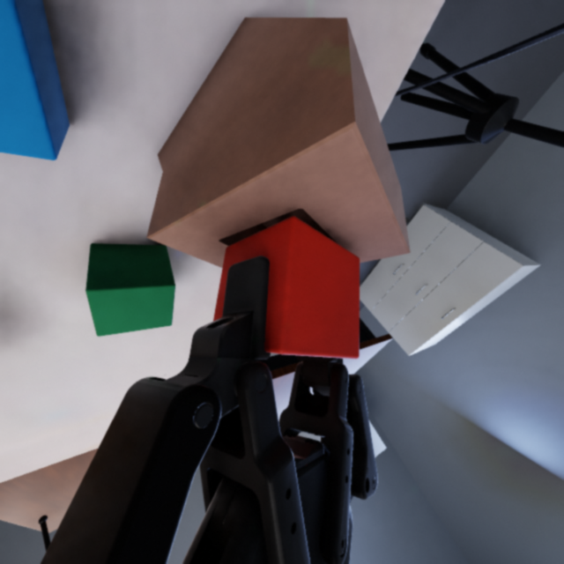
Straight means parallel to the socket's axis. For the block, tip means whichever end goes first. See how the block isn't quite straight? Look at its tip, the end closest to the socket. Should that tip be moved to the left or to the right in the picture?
Left

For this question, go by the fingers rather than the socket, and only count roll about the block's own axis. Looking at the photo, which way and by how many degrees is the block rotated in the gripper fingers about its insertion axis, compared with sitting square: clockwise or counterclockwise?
counterclockwise, 8°

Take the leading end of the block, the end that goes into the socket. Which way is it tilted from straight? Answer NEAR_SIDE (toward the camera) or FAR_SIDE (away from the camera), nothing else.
NEAR_SIDE

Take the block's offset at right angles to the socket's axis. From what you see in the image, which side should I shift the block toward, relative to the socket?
The left

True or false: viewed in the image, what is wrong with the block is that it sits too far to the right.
True

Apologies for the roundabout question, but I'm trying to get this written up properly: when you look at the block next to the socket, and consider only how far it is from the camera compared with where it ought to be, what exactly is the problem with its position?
It's too close to the camera

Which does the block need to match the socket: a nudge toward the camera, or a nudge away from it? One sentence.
It needs a nudge away from the camera.

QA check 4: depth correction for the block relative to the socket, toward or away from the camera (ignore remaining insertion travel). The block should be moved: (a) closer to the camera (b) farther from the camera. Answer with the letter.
b

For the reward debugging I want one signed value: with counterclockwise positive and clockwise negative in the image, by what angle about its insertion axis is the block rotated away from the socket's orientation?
10°

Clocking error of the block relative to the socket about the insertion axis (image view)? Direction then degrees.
CCW 10 deg
